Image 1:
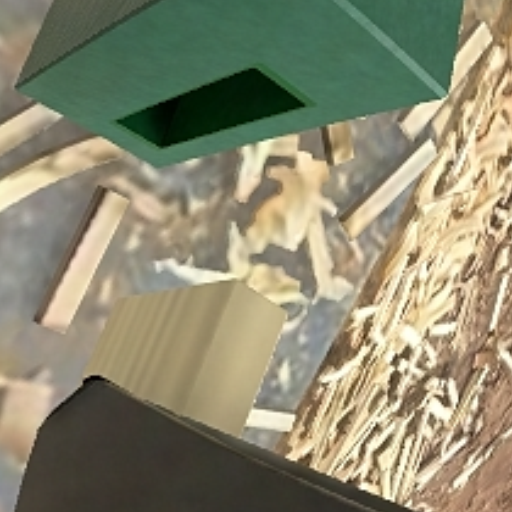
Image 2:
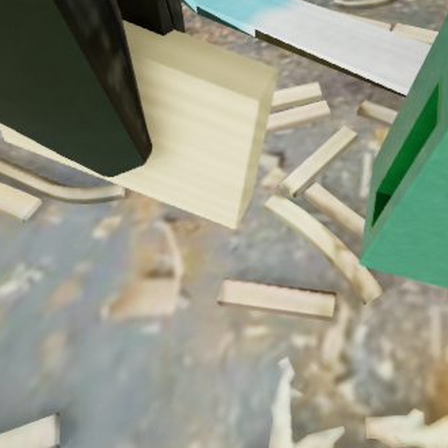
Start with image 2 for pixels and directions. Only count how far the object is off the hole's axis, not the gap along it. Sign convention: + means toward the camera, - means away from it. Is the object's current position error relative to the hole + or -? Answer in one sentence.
The error is +.

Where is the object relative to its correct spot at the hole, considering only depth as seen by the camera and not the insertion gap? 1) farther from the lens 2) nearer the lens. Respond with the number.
2

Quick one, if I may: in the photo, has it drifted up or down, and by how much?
Down, 5 mm

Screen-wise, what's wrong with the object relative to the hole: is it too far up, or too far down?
It's too far down on the screen.

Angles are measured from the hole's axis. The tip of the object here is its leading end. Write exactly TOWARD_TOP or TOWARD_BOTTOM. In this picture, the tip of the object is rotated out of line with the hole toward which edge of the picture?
TOWARD_BOTTOM

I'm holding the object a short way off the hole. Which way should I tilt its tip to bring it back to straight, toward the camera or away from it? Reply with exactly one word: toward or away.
away

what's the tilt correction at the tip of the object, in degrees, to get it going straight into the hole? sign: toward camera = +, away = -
-3°

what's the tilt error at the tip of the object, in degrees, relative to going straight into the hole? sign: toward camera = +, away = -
+3°
